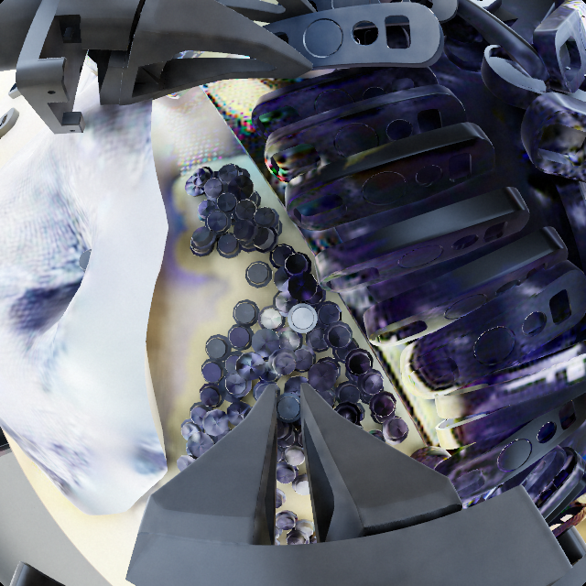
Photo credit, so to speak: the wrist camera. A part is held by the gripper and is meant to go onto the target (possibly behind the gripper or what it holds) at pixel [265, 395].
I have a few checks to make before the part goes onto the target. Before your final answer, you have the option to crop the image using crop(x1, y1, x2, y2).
crop(240, 360, 340, 460)
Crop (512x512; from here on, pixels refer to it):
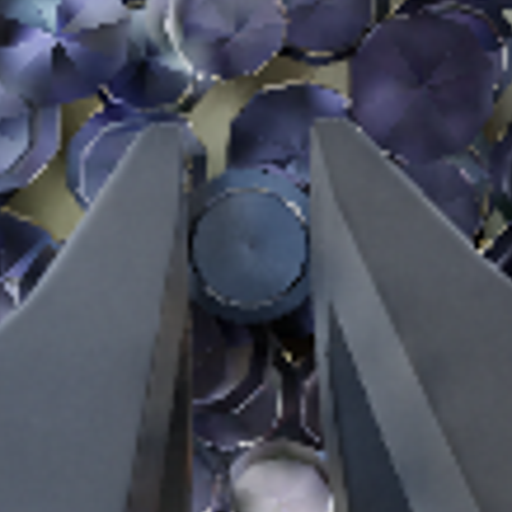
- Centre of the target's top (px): [132, 181]
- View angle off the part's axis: 3 deg
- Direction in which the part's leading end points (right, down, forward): [-0.05, 0.37, 0.93]
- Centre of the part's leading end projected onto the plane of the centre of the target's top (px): [248, 225]
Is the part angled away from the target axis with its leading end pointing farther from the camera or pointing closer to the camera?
Farther
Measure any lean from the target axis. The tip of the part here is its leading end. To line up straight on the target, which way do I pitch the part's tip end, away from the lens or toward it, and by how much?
Toward the lens, 16°
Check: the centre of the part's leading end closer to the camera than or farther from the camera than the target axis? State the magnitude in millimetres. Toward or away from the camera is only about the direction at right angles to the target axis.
1.9 mm farther
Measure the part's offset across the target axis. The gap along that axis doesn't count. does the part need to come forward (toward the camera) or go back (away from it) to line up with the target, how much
forward, 1.9 mm
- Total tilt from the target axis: 16 deg
